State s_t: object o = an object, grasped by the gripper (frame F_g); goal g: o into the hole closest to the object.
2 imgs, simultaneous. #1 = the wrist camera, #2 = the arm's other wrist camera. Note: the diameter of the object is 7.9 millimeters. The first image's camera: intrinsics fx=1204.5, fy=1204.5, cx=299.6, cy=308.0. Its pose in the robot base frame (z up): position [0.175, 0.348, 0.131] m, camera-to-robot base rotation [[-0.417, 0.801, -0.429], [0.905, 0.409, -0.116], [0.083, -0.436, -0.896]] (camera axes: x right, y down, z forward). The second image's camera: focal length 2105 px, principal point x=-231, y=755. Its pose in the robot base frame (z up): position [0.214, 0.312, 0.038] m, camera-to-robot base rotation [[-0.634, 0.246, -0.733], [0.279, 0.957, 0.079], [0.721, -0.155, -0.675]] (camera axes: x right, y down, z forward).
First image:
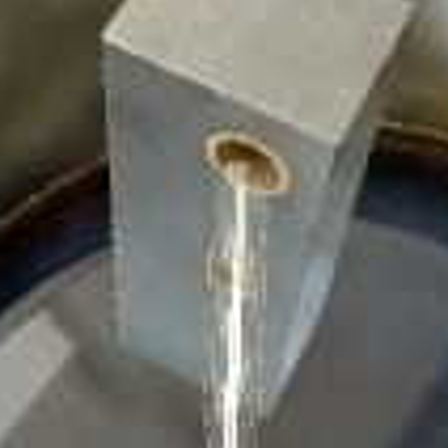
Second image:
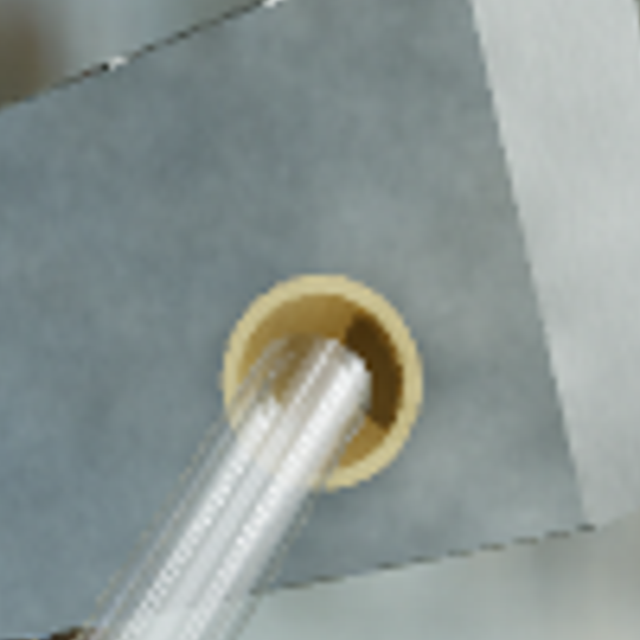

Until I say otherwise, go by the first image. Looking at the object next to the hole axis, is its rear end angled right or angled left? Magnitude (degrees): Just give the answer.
22.9° right
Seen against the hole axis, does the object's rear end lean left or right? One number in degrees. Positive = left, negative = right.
-22.9
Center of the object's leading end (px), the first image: x=242, y=173
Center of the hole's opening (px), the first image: x=247, y=165
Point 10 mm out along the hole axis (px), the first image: x=218, y=215
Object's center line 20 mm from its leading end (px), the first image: x=237, y=288
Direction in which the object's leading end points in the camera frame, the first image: [0.02, -0.90, 0.44]
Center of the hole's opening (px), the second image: x=318, y=383
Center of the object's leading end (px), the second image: x=311, y=386
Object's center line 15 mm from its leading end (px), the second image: x=238, y=506
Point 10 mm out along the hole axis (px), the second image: x=248, y=402
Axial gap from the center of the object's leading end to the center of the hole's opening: 1.9 mm
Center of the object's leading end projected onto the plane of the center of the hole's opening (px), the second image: x=324, y=382
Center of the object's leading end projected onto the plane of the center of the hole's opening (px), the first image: x=248, y=164
